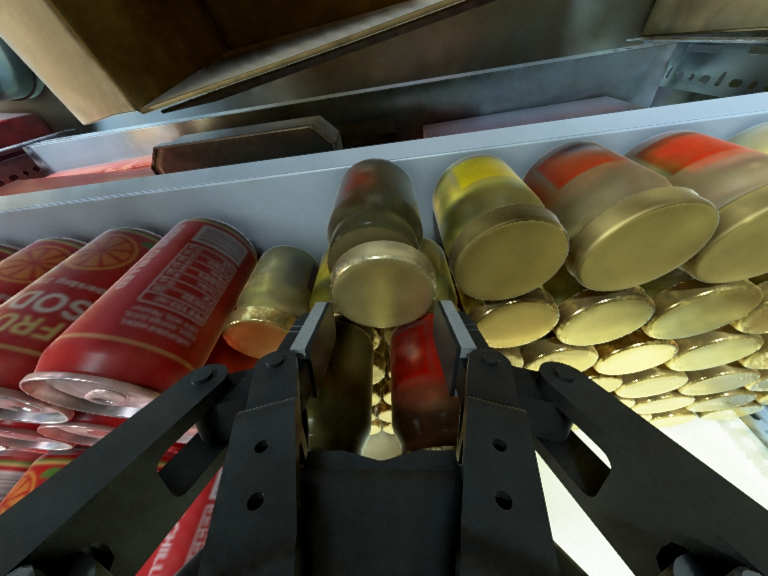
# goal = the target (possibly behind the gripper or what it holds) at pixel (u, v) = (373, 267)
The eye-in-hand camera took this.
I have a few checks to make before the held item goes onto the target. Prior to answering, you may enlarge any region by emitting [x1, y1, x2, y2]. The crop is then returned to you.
[280, 180, 470, 370]
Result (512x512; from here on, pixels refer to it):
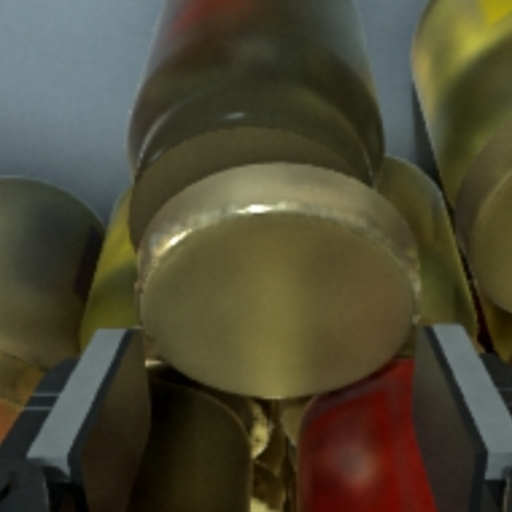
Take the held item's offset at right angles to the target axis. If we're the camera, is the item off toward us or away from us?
away from us
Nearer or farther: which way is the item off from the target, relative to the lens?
Farther
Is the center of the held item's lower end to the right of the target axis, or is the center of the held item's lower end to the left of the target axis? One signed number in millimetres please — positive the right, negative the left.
4.6
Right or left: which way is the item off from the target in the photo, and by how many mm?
Right, 4.6 mm
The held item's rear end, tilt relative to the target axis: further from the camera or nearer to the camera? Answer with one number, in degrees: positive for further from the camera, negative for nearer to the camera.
0
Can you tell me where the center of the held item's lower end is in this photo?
(278, 276)
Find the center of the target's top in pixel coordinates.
(253, 235)
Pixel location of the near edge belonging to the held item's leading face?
(282, 159)
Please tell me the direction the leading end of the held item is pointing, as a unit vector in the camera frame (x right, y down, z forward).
[-0.01, -0.72, 0.70]
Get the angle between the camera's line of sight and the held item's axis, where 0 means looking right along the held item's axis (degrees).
45 degrees
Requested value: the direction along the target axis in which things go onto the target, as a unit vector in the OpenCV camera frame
[0.00, -0.72, 0.69]
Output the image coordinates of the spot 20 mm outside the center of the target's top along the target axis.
(249, 321)
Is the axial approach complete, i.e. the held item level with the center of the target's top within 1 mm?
Yes
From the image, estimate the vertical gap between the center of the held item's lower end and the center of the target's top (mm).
0.4 mm
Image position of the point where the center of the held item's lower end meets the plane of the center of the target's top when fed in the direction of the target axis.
(278, 274)
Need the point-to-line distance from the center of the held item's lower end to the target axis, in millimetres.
10.6 mm
